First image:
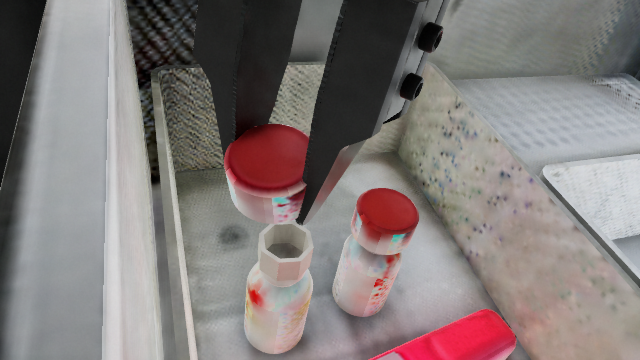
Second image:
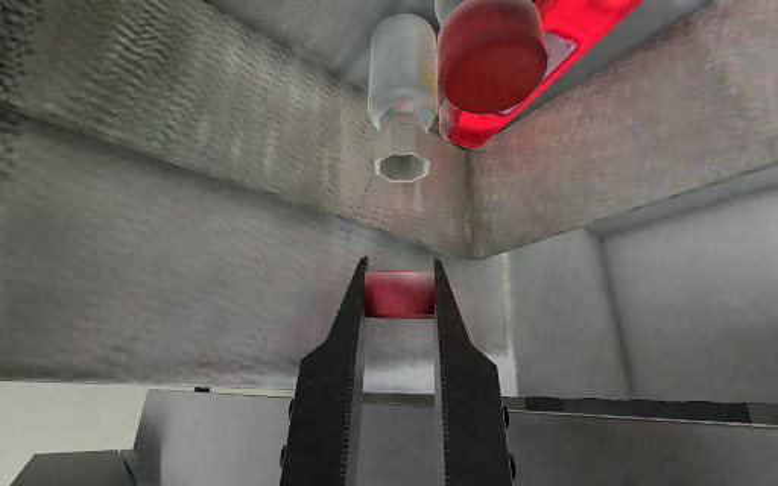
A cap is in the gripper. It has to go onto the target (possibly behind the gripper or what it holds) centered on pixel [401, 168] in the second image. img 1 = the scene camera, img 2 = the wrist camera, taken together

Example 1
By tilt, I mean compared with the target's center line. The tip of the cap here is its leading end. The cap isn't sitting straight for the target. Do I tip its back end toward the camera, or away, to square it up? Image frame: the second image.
Toward
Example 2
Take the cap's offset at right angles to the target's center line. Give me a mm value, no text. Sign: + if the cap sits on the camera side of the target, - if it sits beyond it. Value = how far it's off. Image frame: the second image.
-9.9
